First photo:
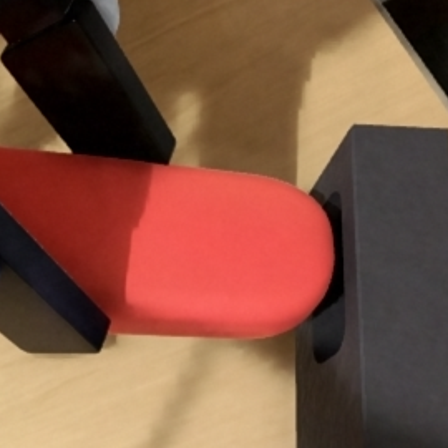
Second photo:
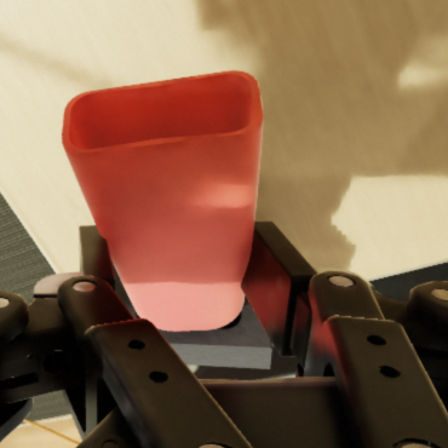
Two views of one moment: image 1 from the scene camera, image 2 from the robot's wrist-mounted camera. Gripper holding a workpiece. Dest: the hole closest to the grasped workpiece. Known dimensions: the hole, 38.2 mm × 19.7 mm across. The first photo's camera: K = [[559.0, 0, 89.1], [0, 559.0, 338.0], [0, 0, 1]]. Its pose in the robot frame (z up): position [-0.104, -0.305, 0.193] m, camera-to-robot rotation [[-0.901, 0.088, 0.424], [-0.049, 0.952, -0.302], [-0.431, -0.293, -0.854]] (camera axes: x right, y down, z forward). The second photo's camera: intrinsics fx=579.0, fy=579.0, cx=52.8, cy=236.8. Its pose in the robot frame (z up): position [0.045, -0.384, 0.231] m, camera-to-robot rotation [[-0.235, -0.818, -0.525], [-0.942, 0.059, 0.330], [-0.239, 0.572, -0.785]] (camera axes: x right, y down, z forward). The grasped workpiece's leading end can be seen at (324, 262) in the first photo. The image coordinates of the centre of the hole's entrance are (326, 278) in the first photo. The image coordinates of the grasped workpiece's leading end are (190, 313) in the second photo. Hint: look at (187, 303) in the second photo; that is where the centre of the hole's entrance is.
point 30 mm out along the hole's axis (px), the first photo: (193, 269)
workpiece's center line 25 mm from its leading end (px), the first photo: (209, 253)
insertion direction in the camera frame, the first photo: [0.99, 0.08, -0.07]
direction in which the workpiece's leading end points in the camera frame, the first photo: [0.99, 0.09, -0.06]
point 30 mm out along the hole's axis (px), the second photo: (179, 263)
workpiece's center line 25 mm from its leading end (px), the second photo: (185, 281)
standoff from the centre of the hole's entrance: 2 mm
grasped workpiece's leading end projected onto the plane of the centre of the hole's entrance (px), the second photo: (190, 315)
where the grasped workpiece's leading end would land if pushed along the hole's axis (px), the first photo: (334, 263)
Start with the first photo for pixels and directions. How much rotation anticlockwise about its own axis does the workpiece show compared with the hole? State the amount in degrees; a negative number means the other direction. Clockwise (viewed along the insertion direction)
+5
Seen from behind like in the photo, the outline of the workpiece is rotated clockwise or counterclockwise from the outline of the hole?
counterclockwise
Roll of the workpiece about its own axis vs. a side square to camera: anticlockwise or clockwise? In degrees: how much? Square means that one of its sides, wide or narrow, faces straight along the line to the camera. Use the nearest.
30° anticlockwise
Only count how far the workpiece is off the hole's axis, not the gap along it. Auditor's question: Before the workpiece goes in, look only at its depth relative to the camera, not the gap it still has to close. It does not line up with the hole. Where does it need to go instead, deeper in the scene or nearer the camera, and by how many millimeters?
Deeper in the scene, 4 mm
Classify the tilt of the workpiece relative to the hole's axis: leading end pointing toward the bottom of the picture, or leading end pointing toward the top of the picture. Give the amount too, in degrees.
1° down
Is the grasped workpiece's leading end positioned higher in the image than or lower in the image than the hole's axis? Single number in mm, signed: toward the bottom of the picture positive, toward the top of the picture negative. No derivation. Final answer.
-3
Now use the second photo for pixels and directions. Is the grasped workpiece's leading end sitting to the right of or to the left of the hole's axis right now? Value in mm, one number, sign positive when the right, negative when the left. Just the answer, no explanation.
0
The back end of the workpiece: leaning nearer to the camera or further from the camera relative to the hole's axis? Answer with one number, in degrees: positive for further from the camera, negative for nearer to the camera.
-1
